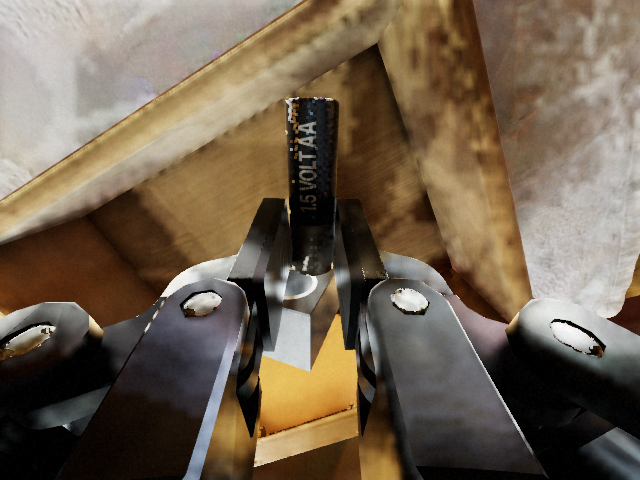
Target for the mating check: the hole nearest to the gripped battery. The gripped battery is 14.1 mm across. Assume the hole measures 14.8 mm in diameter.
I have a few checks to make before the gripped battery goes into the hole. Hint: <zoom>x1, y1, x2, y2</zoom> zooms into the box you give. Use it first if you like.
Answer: <zoom>210, 110, 440, 340</zoom>
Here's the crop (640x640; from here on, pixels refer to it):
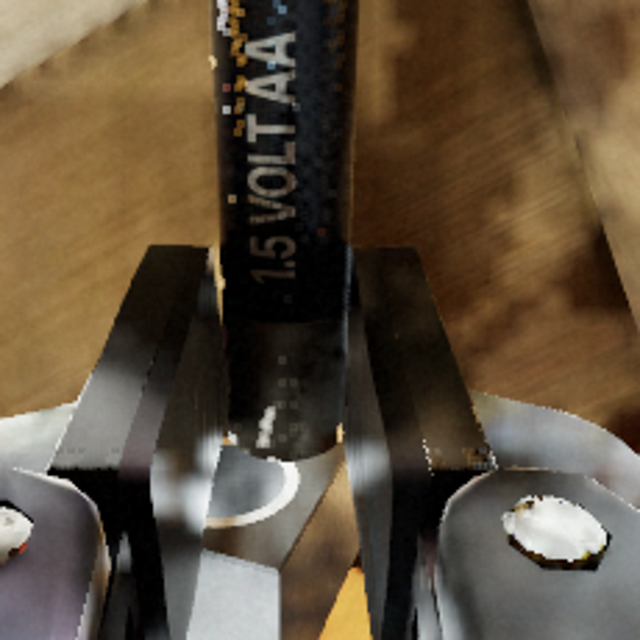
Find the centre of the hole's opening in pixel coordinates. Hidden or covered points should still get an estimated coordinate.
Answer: (223, 478)
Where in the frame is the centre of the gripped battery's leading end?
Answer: (285, 441)
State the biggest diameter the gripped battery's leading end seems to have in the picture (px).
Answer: 111 px
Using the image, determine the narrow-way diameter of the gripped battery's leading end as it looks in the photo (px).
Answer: 58 px
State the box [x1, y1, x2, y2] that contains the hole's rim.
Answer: [160, 444, 285, 518]
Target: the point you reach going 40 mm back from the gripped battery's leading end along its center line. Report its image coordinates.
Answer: (284, 92)
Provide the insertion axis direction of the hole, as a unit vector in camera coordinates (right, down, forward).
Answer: [-0.02, 0.90, 0.44]
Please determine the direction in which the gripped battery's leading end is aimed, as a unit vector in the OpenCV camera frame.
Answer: [-0.01, 0.91, 0.42]
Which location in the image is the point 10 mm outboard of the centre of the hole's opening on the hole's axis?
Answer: (220, 404)
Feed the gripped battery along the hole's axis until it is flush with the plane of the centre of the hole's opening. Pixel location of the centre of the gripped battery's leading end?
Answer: (285, 457)
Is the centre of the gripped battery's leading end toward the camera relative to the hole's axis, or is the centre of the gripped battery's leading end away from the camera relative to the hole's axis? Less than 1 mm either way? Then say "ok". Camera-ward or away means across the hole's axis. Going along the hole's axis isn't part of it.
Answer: Away
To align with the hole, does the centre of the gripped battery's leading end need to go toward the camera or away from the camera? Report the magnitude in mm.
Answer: Toward, 4.0 mm
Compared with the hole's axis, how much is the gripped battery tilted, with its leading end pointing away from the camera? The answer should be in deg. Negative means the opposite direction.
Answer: -1.0
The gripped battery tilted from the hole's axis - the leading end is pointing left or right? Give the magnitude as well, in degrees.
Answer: Right, 0.4 deg
